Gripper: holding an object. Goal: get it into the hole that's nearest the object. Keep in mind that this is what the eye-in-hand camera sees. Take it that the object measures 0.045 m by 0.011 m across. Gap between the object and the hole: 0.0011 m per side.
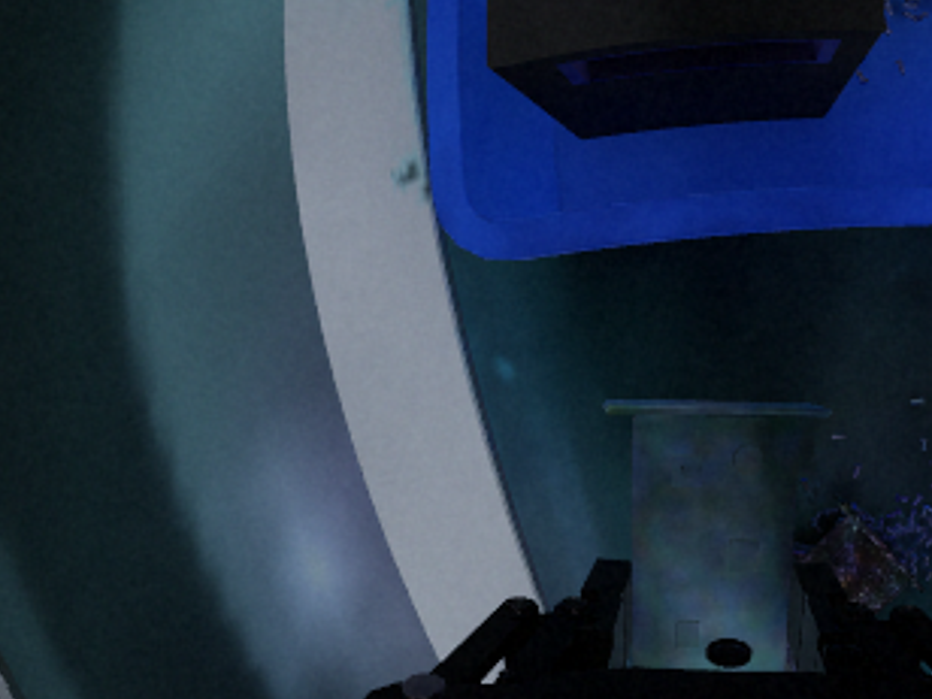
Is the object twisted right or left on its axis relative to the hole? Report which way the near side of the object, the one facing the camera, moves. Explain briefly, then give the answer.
Across its leading end, its midline runs from (604, 402) to (821, 406)
Matched to the hole, that would run from (607, 399) to (829, 409)
So it's rolled about 14° right
So: right
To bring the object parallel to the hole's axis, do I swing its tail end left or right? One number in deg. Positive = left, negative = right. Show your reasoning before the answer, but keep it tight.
Leading end at (717, 403)
50 mm back along its center line: (710, 631)
If it were straight, that would be at (740, 617)
The difference has a component of 30.6 px left
At about 4.45 px/mm, that's 30.6 / 4.45 = 6.9 mm
Its tail end leans asin(6.9 / 50) = 8° that way, so its leading end points right
So: -8
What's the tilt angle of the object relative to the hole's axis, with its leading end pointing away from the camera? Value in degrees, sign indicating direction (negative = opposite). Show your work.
Leading end at (717, 403)
50 mm back along its center line: (710, 631)
If it were straight, that would be at (740, 617)
The difference has a component of 14.3 px towards the camera
At about 2.39 px/mm, that's 14.3 / 2.39 = 6.0 mm
Its tail end leans asin(6.0 / 50) = 7° that way, so its leading end points away from the camera
So: +7
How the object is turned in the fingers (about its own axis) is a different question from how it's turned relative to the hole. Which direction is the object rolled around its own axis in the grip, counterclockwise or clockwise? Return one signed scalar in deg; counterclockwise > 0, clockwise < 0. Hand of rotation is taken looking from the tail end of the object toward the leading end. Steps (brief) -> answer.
Across its leading end, its midline runs from (604, 402) to (821, 406)
Square in the fingers, that would run from (606, 399) to (828, 408)
So it's rolled about 12° clockwise
So: -12
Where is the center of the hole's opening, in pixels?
(699, 57)
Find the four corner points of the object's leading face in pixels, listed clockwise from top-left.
(603, 399), (812, 403), (832, 409), (606, 405)
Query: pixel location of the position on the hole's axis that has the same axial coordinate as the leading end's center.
(726, 403)
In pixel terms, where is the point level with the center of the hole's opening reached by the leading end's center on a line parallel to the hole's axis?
(689, 59)
